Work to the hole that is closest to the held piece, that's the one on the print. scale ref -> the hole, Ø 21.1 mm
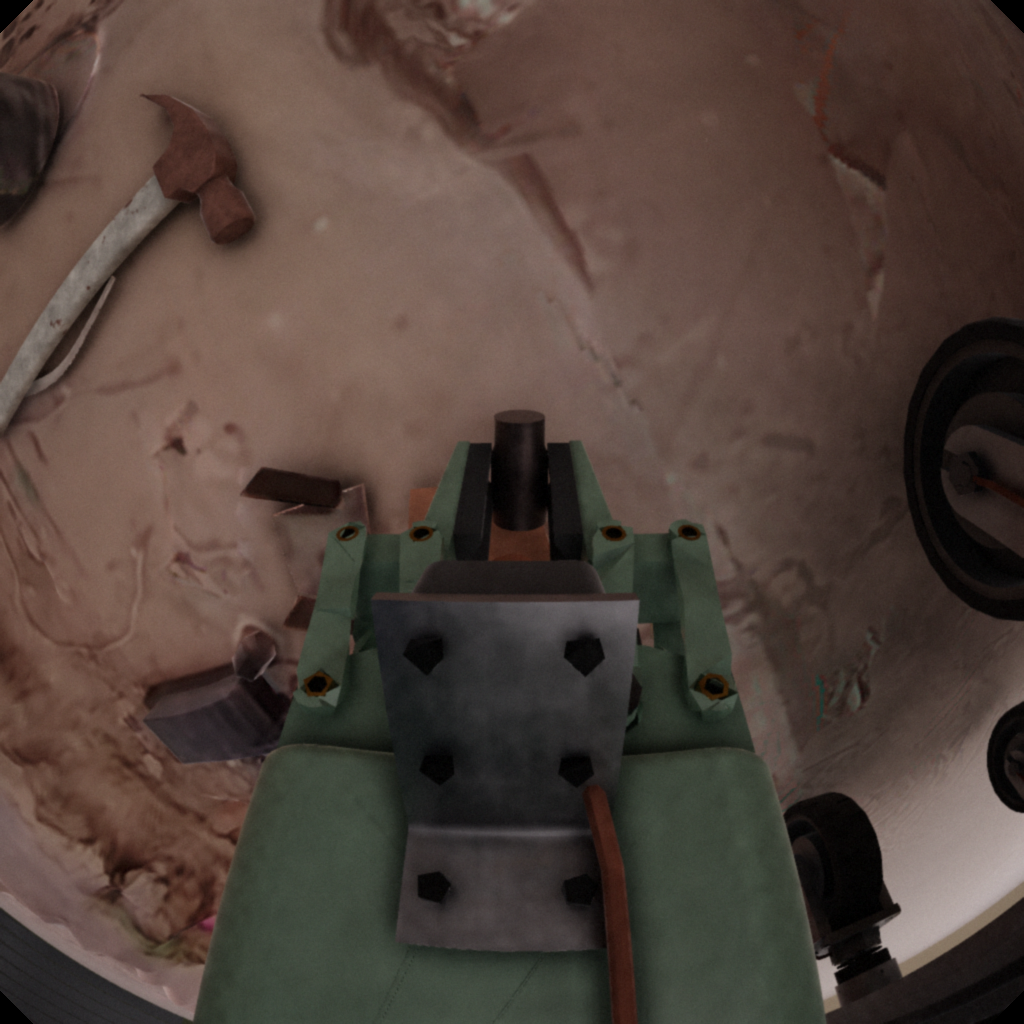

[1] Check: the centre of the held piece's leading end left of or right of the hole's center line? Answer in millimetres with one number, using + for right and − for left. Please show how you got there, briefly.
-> Leading end at (519, 517), hole at (513, 572)
Gap along the axis ≈ 25.9 mm
Pushed straight in, it lands at (518, 569)
Its miss has a component of 5.3 px right
Scale that way ≈ 2.53 px/mm
Offset = 5.3 / 2.53 = 2.1 mm
Answer: 2.1

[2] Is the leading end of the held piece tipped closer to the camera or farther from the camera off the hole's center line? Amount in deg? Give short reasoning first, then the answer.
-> Leading end at (519, 517)
30 mm back along its center line: (519, 438)
If it were straight, that would be at (521, 445)
The difference has a component of 8.2 px farther from the camera
At about 1.47 px/mm, that's 8.2 / 1.47 = 5.6 mm
Its rear end leans asin(5.6 / 30) = 11° that way, so its leading end points closer to the camera
Answer: Closer, 11°
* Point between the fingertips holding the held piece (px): (519, 471)
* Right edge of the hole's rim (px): (540, 572)
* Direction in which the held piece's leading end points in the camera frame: [0.01, 0.89, 0.45]
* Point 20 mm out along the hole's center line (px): (513, 533)
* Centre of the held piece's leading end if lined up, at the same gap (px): (513, 521)
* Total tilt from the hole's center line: 11°
